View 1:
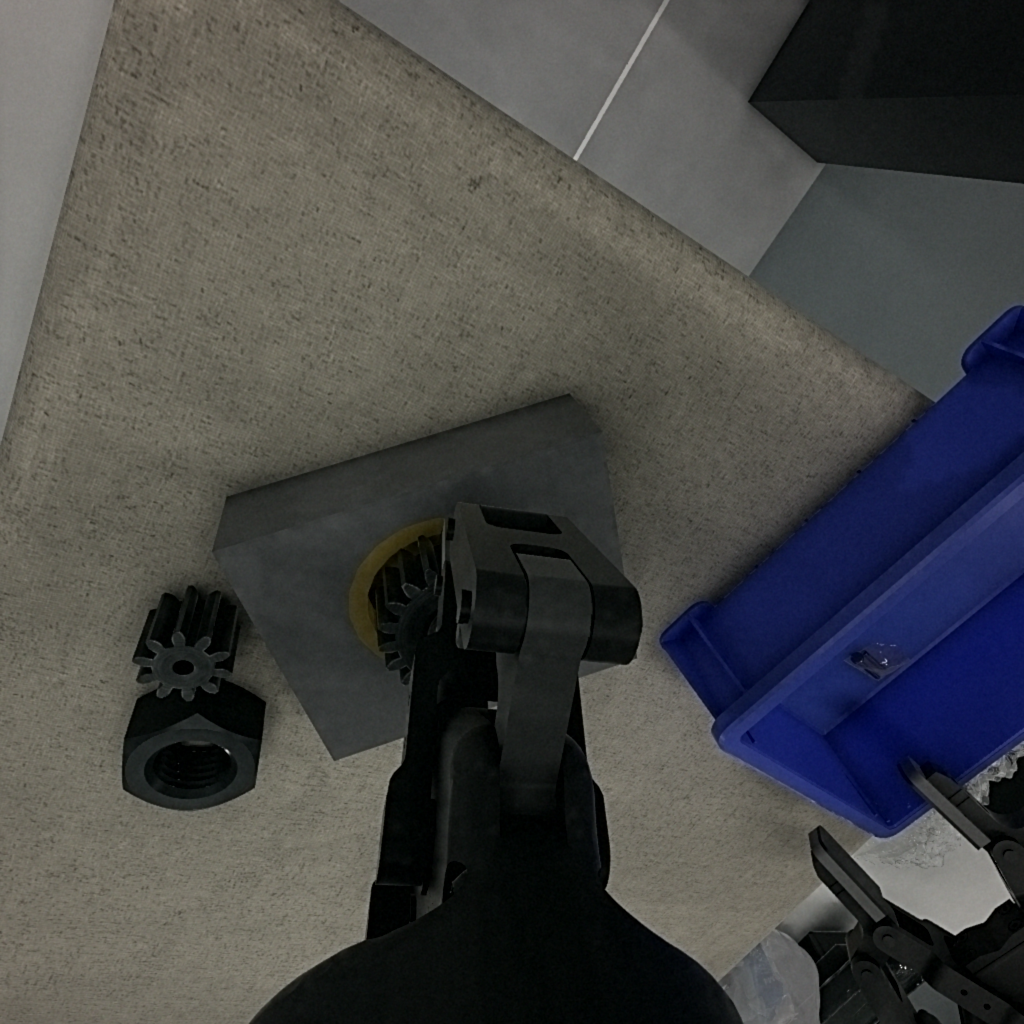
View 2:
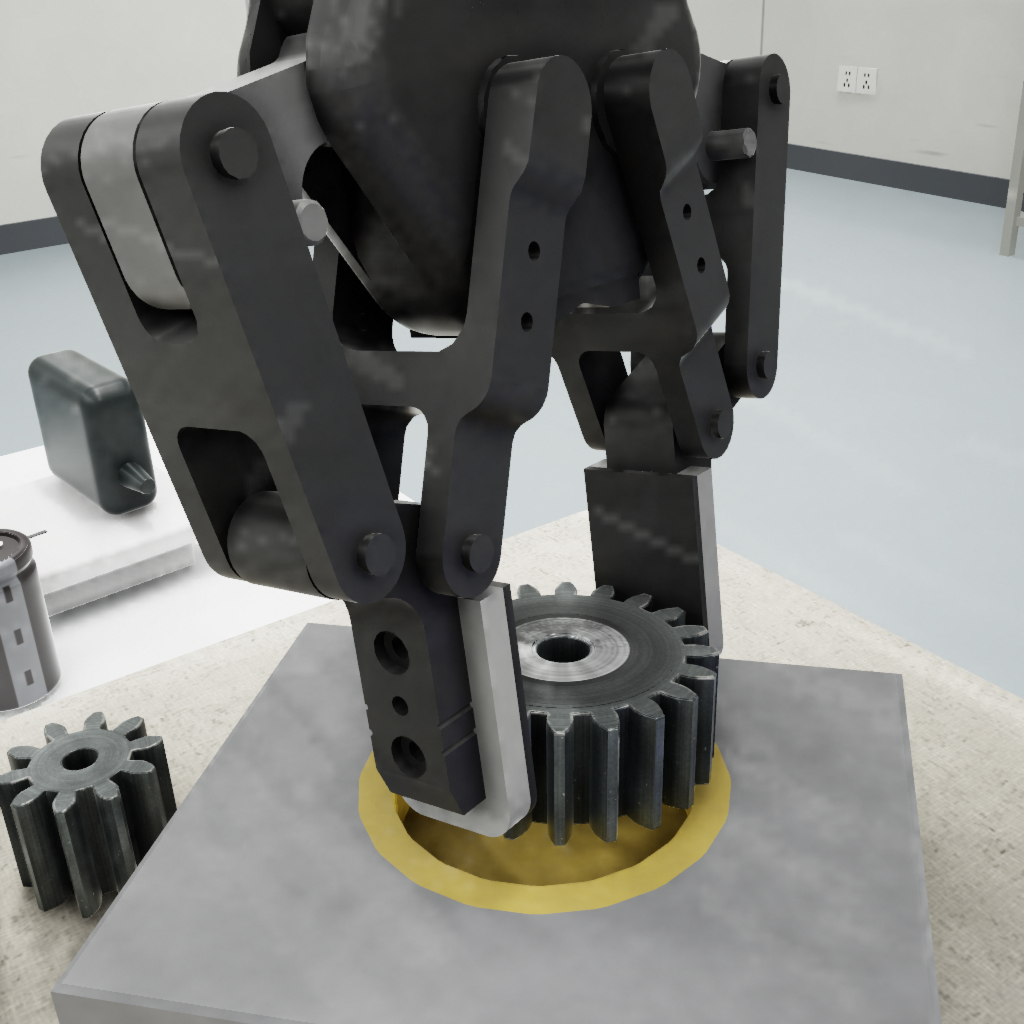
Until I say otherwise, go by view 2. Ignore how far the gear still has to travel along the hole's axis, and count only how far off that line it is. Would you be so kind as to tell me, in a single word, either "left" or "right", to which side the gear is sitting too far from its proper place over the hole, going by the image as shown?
right
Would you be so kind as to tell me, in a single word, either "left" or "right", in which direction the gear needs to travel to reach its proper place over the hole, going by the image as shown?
left
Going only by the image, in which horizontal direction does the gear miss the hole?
Rightward
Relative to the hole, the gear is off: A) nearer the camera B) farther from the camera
B
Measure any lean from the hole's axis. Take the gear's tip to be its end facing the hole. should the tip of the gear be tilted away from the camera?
yes
